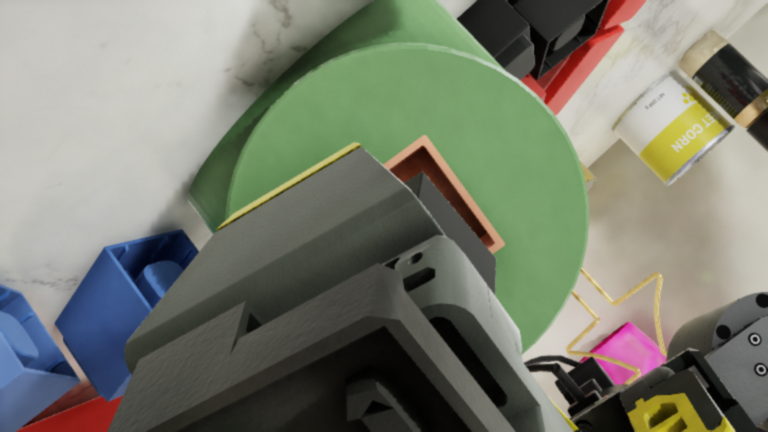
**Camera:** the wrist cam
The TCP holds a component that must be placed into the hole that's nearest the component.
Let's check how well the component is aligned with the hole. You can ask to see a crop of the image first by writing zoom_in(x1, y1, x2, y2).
zoom_in(240, 70, 540, 370)
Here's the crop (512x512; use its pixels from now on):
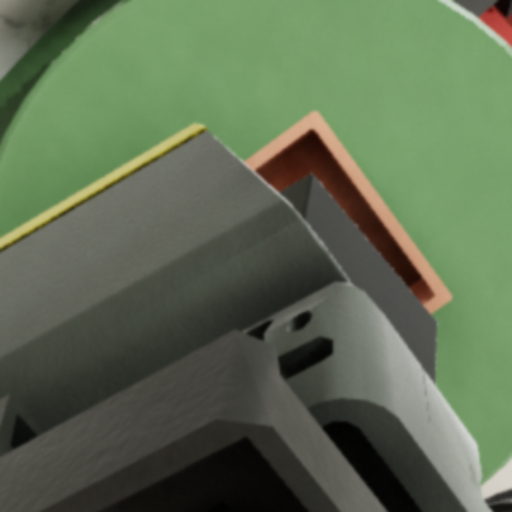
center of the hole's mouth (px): (288, 275)
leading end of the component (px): (291, 297)
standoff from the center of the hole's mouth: 11.2 mm
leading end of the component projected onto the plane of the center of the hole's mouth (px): (286, 276)
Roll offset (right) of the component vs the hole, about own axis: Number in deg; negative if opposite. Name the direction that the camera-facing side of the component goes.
-1
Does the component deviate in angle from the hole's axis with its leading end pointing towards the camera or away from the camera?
towards
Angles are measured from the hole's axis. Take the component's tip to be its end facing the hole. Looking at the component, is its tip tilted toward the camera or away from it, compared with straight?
toward
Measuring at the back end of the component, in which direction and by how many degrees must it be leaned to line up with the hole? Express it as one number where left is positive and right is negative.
-15°
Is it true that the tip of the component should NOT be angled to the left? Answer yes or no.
no
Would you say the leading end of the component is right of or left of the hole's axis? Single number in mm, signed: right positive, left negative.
-0.4
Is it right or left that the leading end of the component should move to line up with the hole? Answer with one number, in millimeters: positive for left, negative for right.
-0.4
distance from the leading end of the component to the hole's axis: 0.4 mm
